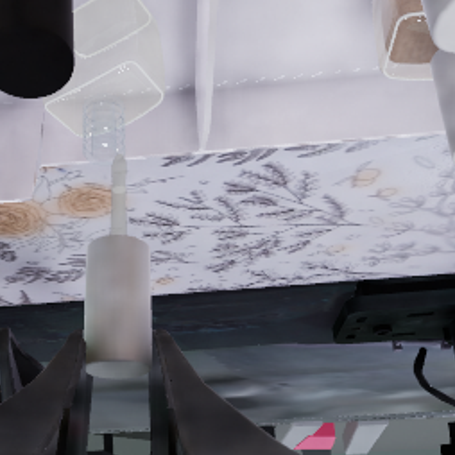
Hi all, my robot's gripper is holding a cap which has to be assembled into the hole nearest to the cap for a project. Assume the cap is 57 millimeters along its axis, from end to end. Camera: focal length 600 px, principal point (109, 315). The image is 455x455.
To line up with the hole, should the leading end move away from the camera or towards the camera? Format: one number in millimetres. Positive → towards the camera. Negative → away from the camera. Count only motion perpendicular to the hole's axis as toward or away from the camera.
-3
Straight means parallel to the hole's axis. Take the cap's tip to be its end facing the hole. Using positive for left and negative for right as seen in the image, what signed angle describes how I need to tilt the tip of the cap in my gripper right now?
1.6°
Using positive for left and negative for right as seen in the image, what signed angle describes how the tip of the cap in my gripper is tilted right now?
-1.6°
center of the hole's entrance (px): (104, 154)
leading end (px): (119, 156)
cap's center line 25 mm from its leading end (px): (118, 242)
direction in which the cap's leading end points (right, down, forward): [0.01, -0.93, 0.36]
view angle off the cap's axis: 53.9°
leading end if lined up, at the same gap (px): (104, 163)
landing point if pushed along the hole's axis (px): (118, 147)
